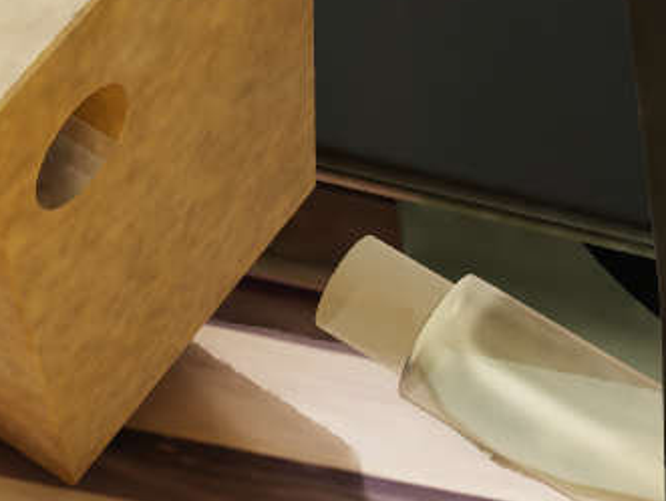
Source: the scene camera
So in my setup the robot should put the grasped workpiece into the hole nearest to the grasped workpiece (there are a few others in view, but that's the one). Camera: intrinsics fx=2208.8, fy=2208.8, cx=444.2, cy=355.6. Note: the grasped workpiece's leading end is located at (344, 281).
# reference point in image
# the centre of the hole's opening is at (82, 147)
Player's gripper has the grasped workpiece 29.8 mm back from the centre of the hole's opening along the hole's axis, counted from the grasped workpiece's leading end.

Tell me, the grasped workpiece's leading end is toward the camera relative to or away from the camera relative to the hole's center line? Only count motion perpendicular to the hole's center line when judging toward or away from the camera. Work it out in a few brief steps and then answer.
Leading end at (344, 281), hole at (82, 147)
Gap along the axis ≈ 29.8 mm
Pushed straight in, it lands at (104, 129)
Its miss has a component of 8.9 px away from the camera
Scale that way ≈ 3.72 px/mm
Offset = 8.9 / 3.72 = 2.4 mm
Answer: away

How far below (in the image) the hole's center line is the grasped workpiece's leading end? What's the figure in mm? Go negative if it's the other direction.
-2.8

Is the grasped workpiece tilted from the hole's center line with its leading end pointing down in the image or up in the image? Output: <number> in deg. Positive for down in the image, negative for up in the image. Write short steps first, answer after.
Leading end at (344, 281)
30 mm back along its center line: (603, 436)
If it were straight, that would be at (599, 442)
The difference has a component of 7.0 px up in the image
At about 10.37 px/mm, that's 7.0 / 10.37 = 0.7 mm
Its rear end leans asin(0.7 / 30) = 1° that way, so its leading end points down in the image
Answer: +1

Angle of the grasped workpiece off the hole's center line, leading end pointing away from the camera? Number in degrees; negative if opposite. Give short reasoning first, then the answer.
If it were straight, the grasped workpiece would be seen about 76° from end-on
It's seen about 75° from end-on
Its rear end leans 76 - 75 = 1° toward the camera, so its leading end points away from the camera
Answer: +1
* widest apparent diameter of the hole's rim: 147 px
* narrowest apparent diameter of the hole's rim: 55 px
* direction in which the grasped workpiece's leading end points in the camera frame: [-0.84, -0.50, 0.20]
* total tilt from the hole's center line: 1°
